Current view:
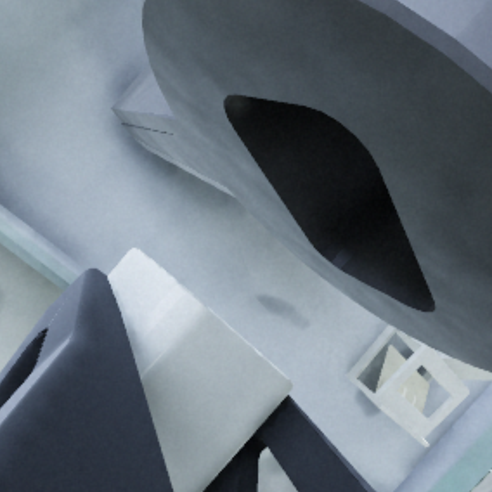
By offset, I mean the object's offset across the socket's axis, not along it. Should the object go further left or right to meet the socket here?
right
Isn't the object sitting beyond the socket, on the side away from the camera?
Yes
